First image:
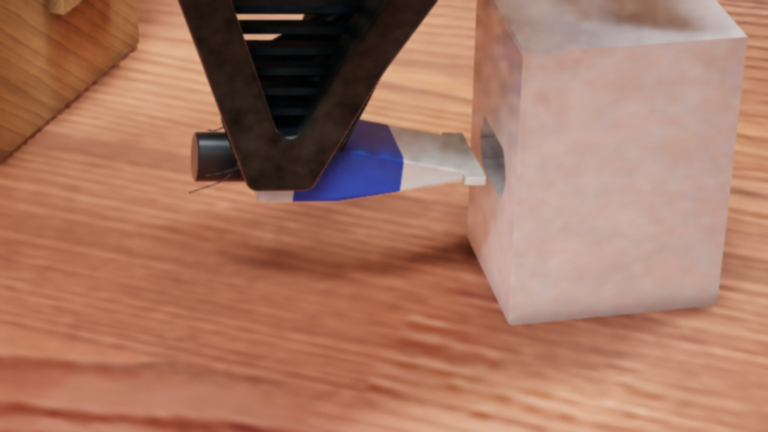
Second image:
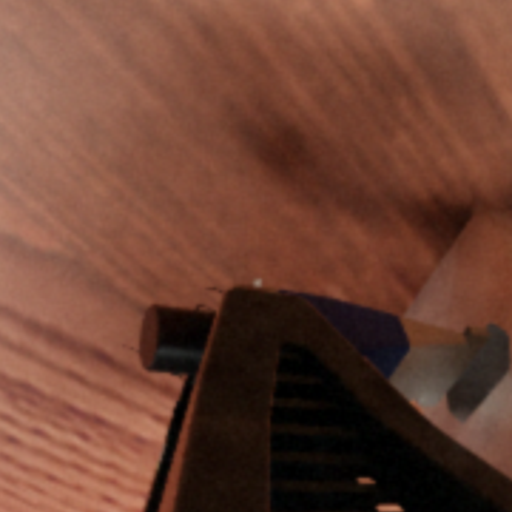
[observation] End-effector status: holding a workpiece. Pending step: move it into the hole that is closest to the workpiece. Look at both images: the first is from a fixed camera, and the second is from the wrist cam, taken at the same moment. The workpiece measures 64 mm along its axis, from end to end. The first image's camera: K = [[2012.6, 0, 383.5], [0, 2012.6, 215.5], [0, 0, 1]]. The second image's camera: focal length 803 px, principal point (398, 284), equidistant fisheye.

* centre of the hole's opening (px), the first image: (492, 157)
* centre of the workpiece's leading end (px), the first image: (474, 158)
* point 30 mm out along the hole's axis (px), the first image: (363, 168)
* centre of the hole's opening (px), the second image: (477, 373)
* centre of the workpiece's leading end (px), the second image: (461, 368)
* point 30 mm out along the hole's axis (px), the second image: (347, 348)
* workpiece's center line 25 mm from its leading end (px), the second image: (354, 358)
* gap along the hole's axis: 4 mm
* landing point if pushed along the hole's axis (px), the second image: (478, 371)
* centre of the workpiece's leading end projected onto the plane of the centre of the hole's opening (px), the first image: (492, 157)

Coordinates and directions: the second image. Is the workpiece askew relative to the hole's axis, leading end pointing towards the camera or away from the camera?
away

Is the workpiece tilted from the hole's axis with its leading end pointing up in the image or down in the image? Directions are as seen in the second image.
up

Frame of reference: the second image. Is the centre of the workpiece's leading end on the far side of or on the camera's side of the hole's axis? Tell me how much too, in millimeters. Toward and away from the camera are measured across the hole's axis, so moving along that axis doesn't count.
0 mm

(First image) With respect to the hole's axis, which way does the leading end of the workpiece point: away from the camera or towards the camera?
away
